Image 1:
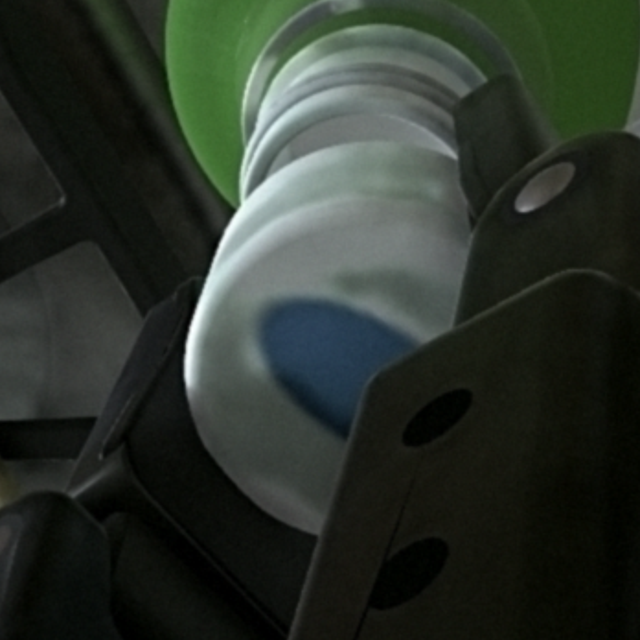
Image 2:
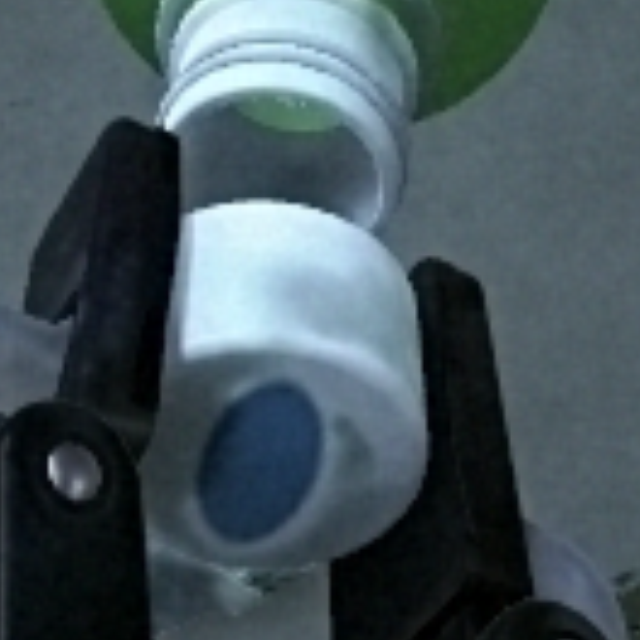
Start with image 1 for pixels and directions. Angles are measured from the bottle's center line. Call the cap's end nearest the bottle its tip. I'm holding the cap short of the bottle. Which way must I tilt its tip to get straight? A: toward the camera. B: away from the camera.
A
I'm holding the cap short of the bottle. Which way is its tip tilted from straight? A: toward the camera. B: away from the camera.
B
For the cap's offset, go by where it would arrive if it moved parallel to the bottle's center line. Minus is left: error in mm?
2 mm
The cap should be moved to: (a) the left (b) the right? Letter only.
a
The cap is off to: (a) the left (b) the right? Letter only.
b
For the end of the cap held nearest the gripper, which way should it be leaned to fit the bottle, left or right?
left
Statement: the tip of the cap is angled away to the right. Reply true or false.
false
